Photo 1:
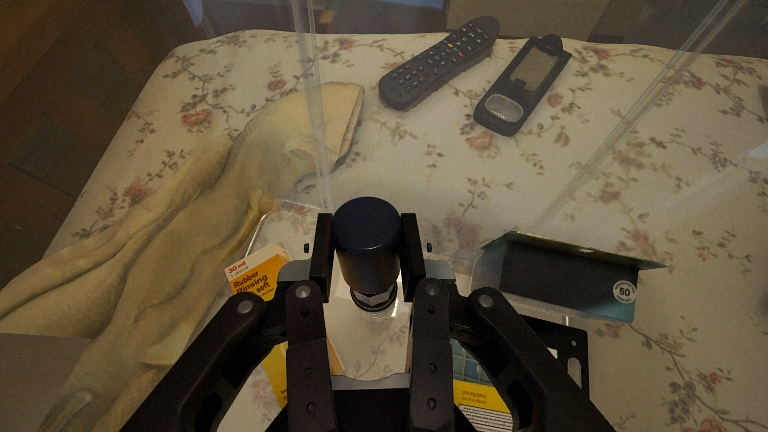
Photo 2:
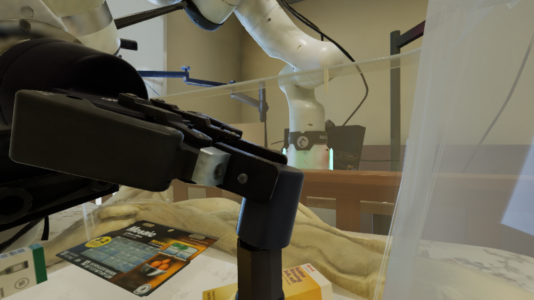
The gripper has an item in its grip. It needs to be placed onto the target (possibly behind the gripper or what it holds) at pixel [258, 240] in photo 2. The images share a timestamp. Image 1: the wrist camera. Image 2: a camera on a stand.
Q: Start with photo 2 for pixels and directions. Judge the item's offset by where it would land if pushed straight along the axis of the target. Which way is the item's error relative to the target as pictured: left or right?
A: Right

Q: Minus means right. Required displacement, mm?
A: 2.8 mm

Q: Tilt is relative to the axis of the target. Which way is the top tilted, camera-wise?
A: Toward the camera.

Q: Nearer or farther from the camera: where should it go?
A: farther

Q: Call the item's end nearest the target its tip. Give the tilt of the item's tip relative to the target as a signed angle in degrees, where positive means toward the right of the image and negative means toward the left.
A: -13.0°

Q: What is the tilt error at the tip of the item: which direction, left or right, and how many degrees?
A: Left, 13.0°
